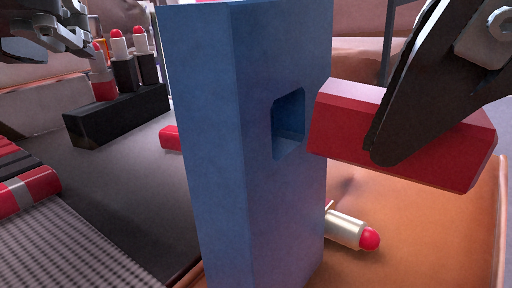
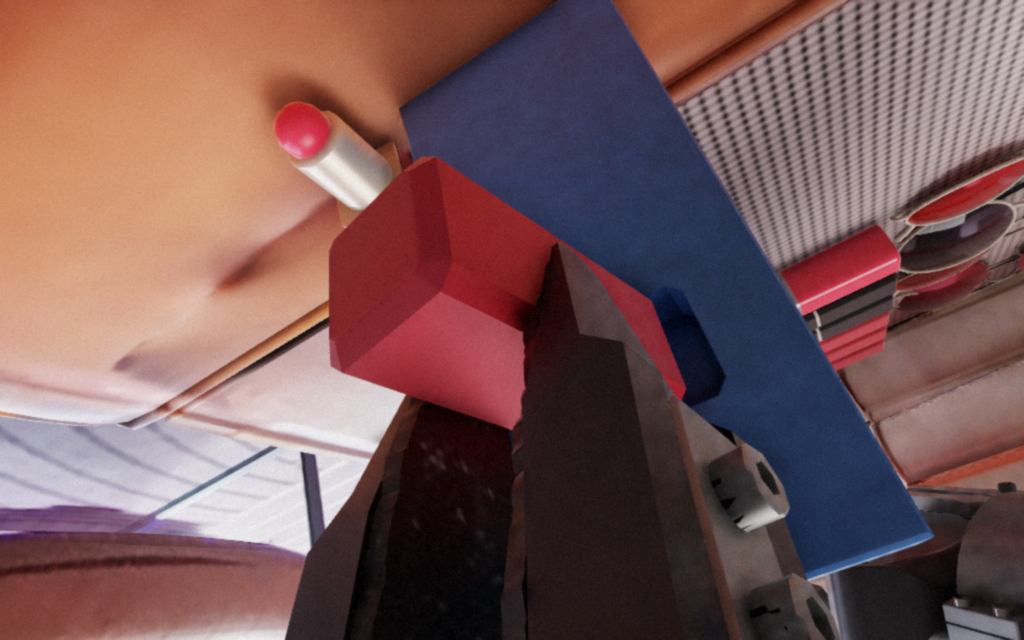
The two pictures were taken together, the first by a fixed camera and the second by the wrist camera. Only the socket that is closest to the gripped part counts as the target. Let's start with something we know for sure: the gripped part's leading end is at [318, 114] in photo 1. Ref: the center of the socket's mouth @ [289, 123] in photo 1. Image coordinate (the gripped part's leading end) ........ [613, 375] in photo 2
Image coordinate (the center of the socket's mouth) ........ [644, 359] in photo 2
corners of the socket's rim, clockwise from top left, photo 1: [269, 102], [305, 84], [304, 140], [272, 164]
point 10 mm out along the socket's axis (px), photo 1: [316, 129]
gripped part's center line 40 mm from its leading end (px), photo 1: [454, 146]
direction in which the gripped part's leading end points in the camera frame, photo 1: [-0.92, -0.26, 0.30]
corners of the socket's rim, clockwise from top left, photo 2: [569, 334], [677, 280], [732, 389], [610, 442]
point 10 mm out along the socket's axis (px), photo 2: [627, 341]
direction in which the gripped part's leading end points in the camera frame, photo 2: [0.68, 0.34, 0.64]
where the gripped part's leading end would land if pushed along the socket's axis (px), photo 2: [629, 388]
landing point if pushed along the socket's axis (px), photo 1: [295, 110]
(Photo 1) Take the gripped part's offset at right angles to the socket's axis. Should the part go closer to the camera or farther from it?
Closer
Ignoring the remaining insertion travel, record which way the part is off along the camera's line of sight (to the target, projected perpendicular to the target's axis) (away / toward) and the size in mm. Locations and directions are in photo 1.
Away, 2 mm
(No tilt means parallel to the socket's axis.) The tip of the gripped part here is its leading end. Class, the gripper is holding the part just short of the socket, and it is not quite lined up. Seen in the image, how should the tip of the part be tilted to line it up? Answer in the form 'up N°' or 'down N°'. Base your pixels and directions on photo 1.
down 3°
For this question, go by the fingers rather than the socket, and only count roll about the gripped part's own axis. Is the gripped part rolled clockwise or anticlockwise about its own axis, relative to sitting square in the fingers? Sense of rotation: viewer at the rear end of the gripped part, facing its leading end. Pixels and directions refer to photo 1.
clockwise
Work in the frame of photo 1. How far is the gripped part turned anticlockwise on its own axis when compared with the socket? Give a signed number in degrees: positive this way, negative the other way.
-1
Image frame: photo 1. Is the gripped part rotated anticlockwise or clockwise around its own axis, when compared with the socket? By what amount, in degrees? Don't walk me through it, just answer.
clockwise, 1°
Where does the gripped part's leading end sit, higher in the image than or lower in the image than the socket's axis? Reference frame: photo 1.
higher
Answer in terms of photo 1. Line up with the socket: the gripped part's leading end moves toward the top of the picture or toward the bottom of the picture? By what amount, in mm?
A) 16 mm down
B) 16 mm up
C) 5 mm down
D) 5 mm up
C
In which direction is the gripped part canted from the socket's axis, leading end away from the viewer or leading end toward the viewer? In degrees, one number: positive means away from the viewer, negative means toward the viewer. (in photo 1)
-17
